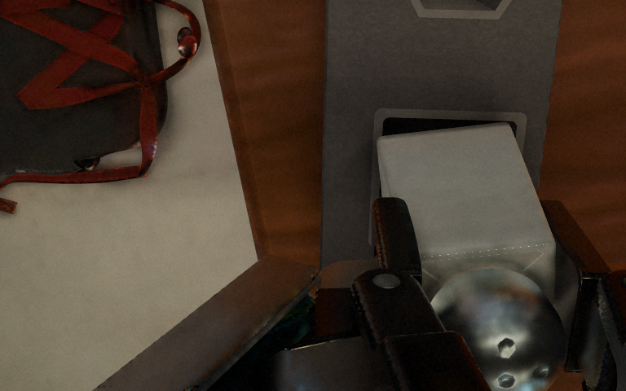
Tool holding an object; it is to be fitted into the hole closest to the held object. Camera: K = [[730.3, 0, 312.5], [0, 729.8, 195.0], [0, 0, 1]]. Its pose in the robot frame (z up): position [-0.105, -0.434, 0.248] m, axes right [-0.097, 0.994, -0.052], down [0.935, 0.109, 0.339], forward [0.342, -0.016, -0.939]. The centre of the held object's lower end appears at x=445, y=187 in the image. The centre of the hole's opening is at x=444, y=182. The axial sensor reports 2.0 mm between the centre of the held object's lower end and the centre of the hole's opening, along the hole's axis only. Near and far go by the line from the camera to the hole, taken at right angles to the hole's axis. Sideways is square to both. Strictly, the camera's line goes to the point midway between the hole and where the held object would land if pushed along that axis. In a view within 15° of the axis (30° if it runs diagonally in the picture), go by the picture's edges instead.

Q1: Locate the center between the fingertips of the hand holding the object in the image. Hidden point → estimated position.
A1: x=463, y=236

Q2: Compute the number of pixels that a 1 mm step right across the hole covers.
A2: 3.7

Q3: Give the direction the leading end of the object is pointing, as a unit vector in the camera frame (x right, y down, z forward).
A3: [0.03, -0.44, 0.90]

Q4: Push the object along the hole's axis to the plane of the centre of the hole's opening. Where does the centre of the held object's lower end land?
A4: x=444, y=184

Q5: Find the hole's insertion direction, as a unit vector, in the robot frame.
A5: [0.00, 0.00, -1.00]

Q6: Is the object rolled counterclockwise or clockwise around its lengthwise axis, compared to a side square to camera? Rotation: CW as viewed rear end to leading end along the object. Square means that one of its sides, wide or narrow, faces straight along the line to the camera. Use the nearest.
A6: clockwise

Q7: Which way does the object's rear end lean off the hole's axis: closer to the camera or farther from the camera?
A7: farther

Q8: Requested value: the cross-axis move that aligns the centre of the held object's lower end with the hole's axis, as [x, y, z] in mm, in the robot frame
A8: [-0.7, -0.2, 0.0]

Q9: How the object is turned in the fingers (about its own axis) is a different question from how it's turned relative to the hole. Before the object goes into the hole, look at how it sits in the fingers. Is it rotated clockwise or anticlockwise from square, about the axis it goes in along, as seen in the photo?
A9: It's rotated anticlockwise from square.

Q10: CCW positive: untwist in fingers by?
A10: -7.3°

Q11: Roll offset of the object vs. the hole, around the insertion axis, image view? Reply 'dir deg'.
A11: ccw 8.6

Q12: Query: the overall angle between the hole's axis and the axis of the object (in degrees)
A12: 6.4
